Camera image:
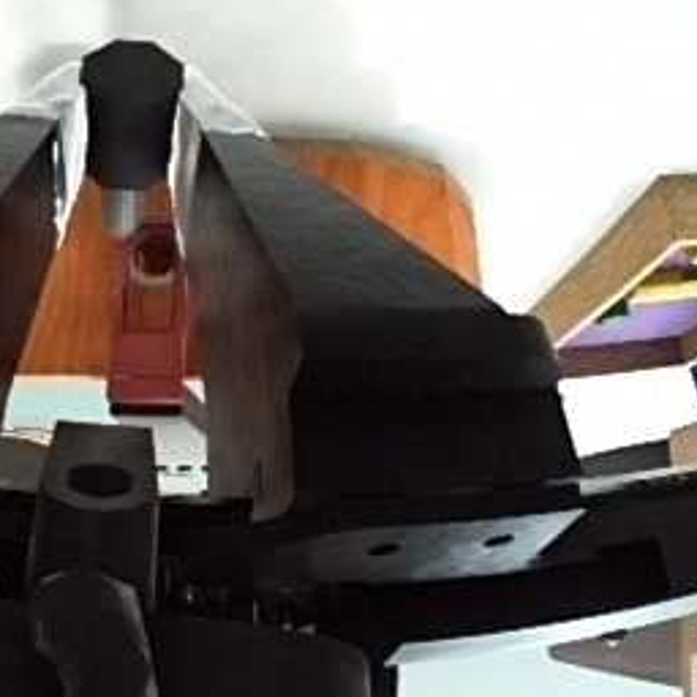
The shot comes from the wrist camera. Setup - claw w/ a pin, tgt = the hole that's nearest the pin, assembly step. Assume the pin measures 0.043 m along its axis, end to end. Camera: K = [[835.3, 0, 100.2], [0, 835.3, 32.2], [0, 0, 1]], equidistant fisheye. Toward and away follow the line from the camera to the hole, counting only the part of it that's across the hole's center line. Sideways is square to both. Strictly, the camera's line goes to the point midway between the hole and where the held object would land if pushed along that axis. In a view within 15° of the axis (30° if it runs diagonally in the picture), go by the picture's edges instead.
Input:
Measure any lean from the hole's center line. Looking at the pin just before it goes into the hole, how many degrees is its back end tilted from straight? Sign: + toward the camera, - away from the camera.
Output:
-3°

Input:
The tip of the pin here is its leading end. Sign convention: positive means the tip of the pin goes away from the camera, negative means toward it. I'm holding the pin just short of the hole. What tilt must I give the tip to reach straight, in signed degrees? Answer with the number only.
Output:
3

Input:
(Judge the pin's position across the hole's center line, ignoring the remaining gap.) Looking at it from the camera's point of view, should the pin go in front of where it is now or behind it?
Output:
front

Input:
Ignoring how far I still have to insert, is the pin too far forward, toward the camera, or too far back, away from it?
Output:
It's too far back.

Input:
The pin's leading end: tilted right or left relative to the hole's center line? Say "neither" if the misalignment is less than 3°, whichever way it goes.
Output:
Left
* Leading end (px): (119, 228)
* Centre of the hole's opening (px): (150, 277)
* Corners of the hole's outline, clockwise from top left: (131, 228), (176, 226), (171, 330), (124, 330)
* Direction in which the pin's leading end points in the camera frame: [-0.03, 0.76, 0.64]
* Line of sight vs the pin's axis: 36°
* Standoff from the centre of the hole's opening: 22.9 mm
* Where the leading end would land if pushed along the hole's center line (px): (144, 271)
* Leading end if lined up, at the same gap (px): (127, 235)
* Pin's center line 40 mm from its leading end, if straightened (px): (60, 123)
